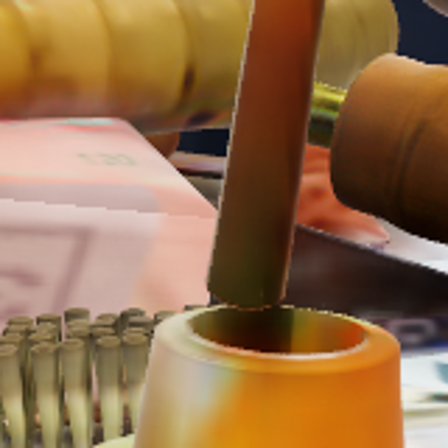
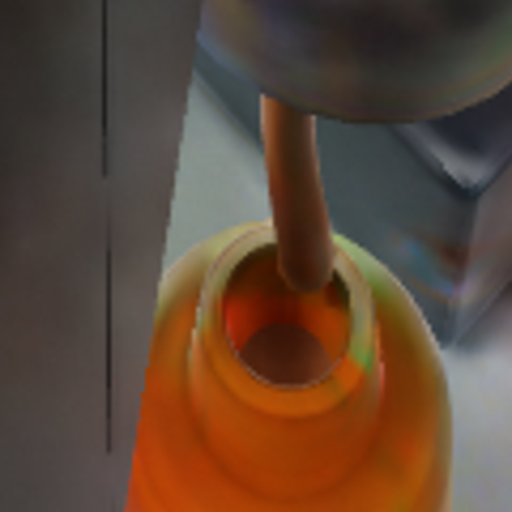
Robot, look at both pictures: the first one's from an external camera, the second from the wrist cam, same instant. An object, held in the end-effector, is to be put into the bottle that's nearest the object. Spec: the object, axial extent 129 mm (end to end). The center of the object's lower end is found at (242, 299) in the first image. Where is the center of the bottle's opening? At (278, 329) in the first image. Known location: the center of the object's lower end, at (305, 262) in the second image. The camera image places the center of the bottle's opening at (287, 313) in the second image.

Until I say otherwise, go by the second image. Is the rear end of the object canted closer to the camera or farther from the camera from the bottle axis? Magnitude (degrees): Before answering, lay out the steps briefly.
If it were straight, the object would be seen about 27° from end-on
It's seen about 18° from end-on
Its rear end leans 27 - 18 = 9° closer to the camera, so its bottom points farther from the camera
=> Closer, 9°
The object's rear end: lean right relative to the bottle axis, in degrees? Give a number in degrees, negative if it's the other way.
1
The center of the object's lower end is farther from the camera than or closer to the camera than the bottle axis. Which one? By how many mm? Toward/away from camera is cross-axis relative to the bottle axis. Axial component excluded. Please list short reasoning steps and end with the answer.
The second image: bottom at (305, 262), bottle at (287, 313)
The first image: bottom at (242, 299), bottle at (278, 329)
Let g be the gap along the axis, d the offset away from the second image's camera, and s the offset to the right in the second image
s ≈ 1.9 mm
In the second image it looks 5.0 mm out along the axis: 0.43 g + 0.9 d - 0.01 s = 5.0
In the first image it looks 2.3 mm out along the axis: 0.96 g + 0.14 d + 0.24 s = 2.3
Solving: g = 1.2 mm, d = 5.0 mm
=> Farther, 5.0 mm
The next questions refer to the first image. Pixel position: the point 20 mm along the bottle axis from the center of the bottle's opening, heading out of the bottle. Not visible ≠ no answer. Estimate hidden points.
(295, 96)
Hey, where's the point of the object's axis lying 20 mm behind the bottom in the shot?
(291, 78)
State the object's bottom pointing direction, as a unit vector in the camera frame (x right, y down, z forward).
[-0.21, 0.93, 0.29]
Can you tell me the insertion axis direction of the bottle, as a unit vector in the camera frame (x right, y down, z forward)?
[-0.07, 0.97, 0.23]
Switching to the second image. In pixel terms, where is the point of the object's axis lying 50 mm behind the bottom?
(324, 74)
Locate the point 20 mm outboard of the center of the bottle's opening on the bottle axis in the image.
(290, 215)
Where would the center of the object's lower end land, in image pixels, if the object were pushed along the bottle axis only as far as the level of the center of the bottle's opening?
(305, 268)
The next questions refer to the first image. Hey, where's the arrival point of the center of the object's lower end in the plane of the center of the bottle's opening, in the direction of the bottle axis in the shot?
(241, 313)
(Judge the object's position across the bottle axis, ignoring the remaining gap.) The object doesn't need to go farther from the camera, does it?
No, it doesn't.
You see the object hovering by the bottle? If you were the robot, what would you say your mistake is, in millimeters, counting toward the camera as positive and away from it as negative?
-4.2 mm
